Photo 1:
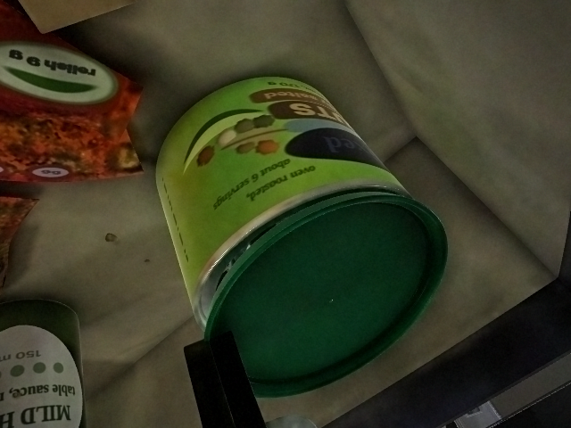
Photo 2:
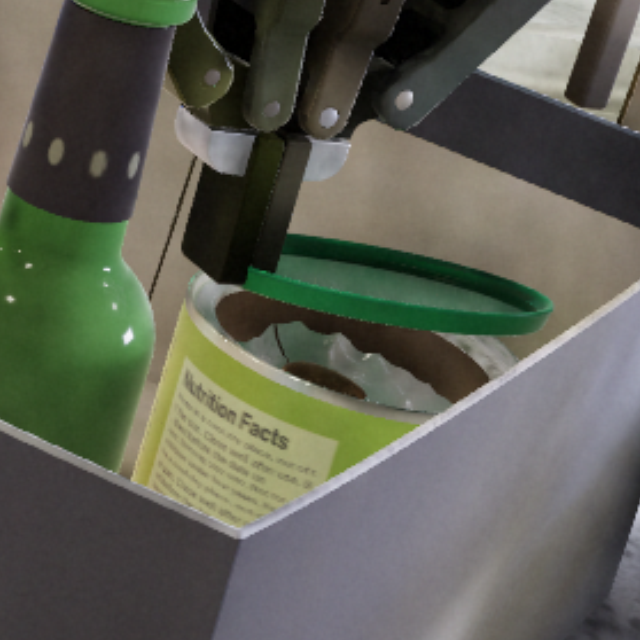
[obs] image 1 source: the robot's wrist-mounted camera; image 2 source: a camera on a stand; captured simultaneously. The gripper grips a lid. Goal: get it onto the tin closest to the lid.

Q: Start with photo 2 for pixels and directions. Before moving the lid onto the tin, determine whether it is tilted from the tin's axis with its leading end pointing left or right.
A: right
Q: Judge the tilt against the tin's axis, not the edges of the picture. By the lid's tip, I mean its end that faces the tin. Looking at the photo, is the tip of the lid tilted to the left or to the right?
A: To the right.
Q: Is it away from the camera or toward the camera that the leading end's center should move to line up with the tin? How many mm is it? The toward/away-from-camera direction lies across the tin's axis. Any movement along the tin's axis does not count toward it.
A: toward, 1.1 mm
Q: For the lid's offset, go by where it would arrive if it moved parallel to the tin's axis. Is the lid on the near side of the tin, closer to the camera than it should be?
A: No
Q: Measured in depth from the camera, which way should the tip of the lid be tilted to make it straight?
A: Away from the camera
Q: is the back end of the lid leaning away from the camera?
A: yes
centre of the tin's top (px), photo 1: [315, 277]
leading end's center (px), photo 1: [329, 298]
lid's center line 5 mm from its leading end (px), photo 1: [336, 309]
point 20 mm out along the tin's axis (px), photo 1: [342, 326]
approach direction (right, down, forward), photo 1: [-0.39, -0.70, 0.60]
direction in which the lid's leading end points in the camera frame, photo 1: [-0.39, -0.54, 0.74]
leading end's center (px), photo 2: [369, 294]
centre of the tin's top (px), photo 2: [359, 333]
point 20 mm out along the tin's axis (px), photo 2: [382, 258]
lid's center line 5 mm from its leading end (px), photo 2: [373, 273]
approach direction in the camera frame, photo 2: [-0.25, 0.92, 0.31]
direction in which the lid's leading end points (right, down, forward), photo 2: [-0.17, 0.98, 0.12]
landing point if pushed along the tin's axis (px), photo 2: [358, 331]
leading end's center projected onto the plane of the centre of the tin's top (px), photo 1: [316, 275]
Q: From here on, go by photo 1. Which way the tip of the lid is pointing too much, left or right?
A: It points too much to the left.
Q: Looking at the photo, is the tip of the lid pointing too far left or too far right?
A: It's pointing too far left.
